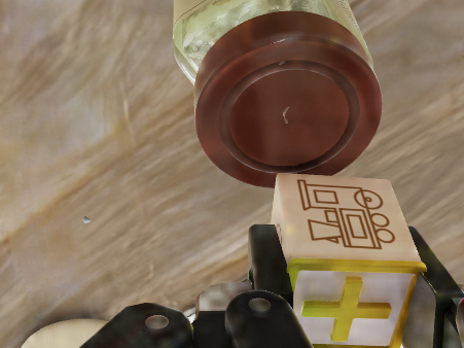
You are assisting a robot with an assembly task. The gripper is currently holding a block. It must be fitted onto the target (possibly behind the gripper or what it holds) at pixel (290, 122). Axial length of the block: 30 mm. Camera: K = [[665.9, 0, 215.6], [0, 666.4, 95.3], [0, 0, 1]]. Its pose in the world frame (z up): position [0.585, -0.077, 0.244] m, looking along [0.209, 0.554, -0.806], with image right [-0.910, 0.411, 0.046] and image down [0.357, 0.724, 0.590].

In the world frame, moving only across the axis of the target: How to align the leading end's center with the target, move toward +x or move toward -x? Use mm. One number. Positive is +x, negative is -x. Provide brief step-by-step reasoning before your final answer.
Move to the right ≈ -3.0 mm, along [-0.98, 0.18, 0.00]
Move away from the viewer ≈ -30.1 mm, along [0.18, 0.98, 0.00]
x: -3.0 × -0.98 + -30.1 × 0.18 = -2.5 mm
=> -2.5
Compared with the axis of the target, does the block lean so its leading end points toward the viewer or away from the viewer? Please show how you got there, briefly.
If it were straight, the block would be seen about 48° from end-on
It's seen about 42° from end-on
Its rear end leans 48 - 42 = 6° toward the viewer, so its leading end points away from the viewer
=> Away
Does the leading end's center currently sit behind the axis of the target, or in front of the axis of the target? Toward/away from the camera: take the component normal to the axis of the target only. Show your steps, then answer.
Leading end at (325, 219), target at (290, 122)
Gap along the axis ≈ 4.7 mm
Pushed straight on, it lands at (322, 206)
Its miss has a component of 88.9 px away from the viewer
Scale that way ≈ 2.95 px/mm
Offset = 88.9 / 2.95 = 30.1 mm
=> Behind
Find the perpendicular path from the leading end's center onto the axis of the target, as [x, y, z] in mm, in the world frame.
[-2.3, -30.2, 0.0]
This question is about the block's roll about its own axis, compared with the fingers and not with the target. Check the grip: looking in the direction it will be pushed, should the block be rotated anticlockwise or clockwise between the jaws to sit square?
It should be rotated anticlockwise between the jaws.
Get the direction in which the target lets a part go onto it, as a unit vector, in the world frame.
[0.00, 0.00, -1.00]
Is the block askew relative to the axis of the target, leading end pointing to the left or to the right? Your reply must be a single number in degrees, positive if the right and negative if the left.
1
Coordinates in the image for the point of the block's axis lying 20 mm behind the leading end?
(338, 278)
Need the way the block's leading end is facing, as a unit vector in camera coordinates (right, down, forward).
[-0.01, -0.52, 0.86]
